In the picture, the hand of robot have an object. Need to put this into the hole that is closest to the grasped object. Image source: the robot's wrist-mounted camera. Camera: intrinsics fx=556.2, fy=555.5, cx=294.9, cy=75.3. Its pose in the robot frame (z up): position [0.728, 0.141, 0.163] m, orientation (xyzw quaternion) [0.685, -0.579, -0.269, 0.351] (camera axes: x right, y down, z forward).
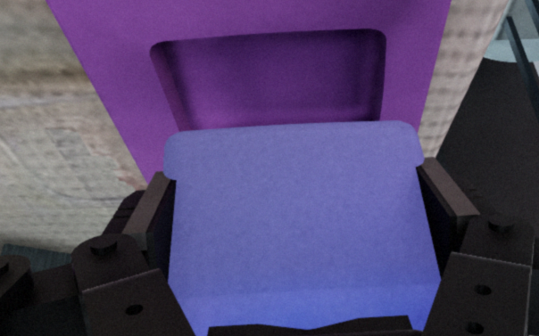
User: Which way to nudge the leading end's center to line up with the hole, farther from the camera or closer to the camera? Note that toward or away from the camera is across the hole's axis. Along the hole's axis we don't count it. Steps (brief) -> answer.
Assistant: Leading end at [293, 179], hole at [276, 103]
Gap along the axis ≈ 26.0 mm
Pushed straight in, it lands at [291, 111]
Its miss has a component of 8.8 px farther from the camera
Scale that way ≈ 1.63 px/mm
Offset = 8.8 / 1.63 = 5.4 mm
Answer: Closer
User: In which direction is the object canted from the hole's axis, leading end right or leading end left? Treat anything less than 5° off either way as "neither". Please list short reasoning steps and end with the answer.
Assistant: Leading end at [293, 179]
30 mm back along its center line: [298, 272]
If it were straight, that would be at [297, 272]
The difference has a component of 1.1 px right
At about 3.46 px/mm, that's 1.1 / 3.46 = 0.3 mm
Its tail end leans asin(0.3 / 30) = 1° that way, so its leading end points left
Answer: neither
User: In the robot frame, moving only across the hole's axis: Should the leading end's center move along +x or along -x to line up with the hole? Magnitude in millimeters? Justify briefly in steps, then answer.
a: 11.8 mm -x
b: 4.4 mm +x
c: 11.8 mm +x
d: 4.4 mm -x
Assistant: Move right ≈ -4.9 mm, along [0.19, -0.98, 0.00]
Move farther from the camera ≈ -5.4 mm, along [-0.98, -0.19, 0.00]
x: -4.9 × 0.19 + -5.4 × -0.98 = 4.4 mm
Answer: b
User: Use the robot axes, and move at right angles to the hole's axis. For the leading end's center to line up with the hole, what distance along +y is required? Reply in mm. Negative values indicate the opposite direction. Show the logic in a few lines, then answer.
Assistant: Move right ≈ -4.9 mm, along [0.19, -0.98, 0.00]
Move farther from the camera ≈ -5.4 mm, along [-0.98, -0.19, 0.00]
y: -4.9 × -0.98 + -5.4 × -0.19 = 5.8 mm
Answer: 5.8
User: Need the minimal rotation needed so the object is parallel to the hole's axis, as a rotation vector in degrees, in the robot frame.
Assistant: [-1, 0, 0]
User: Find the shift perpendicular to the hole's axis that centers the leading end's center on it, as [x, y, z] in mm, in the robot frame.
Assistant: [4.4, 5.8, 0.0]
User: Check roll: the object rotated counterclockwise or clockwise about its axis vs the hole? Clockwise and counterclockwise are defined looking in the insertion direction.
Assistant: Clockwise
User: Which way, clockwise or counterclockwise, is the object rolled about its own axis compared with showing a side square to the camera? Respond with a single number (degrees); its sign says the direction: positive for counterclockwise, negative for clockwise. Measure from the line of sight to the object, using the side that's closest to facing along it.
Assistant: -1
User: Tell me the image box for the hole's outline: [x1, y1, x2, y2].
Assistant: [143, 25, 393, 160]
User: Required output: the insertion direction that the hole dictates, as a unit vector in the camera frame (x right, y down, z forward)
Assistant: [-0.04, -0.79, 0.61]
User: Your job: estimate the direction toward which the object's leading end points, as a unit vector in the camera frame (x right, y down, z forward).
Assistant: [-0.05, -0.79, 0.61]
